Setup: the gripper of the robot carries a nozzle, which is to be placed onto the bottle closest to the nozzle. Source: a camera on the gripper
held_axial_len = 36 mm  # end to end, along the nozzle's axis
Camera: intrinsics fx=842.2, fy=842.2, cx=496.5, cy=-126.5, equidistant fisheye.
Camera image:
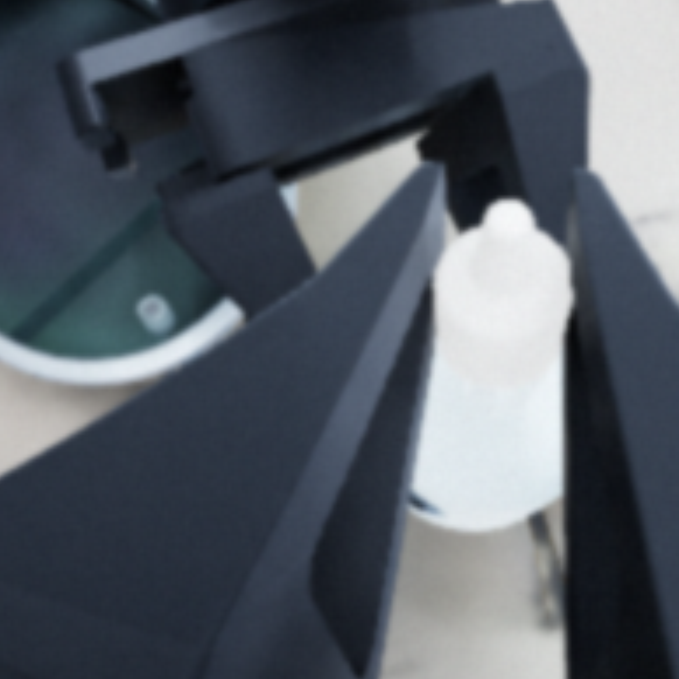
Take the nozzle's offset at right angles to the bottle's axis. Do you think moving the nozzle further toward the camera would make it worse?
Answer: Yes
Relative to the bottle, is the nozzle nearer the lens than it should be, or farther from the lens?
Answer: Nearer
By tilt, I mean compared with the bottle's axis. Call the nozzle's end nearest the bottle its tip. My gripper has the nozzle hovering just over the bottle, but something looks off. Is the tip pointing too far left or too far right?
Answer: Too far right.
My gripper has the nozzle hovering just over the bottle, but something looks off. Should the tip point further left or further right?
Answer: Further left.
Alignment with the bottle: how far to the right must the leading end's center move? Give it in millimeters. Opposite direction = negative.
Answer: 2.7
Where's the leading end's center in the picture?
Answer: x=500, y=331
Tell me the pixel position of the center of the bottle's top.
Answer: x=510, y=356
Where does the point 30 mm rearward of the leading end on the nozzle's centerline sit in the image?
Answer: x=500, y=237
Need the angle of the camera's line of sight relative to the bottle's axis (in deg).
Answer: 19°
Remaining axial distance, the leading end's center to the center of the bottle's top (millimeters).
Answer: 21.5 mm
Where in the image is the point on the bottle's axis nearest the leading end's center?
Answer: x=528, y=311
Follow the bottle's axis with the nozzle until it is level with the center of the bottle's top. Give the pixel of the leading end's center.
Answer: x=485, y=374
